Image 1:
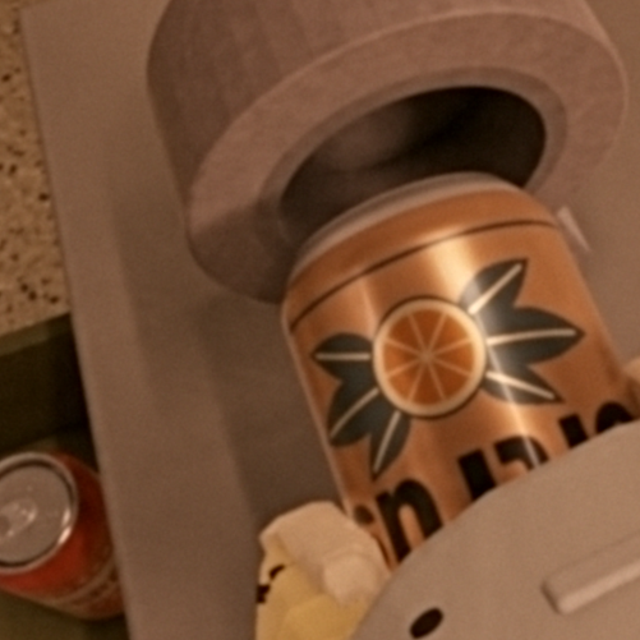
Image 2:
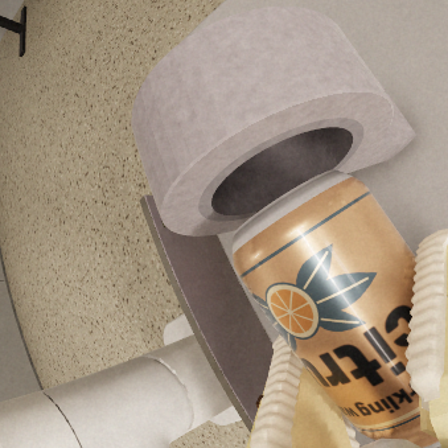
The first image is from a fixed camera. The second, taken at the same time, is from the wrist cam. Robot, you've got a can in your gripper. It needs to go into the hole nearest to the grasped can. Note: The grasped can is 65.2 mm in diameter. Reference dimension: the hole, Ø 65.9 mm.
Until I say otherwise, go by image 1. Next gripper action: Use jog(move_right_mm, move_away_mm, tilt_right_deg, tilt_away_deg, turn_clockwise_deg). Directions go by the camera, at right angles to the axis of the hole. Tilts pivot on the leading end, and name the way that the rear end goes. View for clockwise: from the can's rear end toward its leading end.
jog(7.1, -1.2, 0, -10, 0)
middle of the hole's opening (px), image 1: (415, 185)
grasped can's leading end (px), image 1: (401, 231)
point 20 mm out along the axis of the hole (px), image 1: (445, 254)
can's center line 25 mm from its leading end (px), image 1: (441, 330)
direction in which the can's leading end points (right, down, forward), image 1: [-0.35, -0.87, 0.34]
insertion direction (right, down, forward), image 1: [-0.32, -0.80, 0.50]
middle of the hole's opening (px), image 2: (284, 175)
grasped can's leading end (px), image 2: (284, 203)
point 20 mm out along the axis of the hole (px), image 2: (307, 217)
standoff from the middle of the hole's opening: 9.3 mm
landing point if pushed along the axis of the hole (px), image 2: (275, 184)
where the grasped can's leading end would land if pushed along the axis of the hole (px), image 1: (388, 199)

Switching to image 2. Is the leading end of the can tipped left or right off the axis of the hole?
left
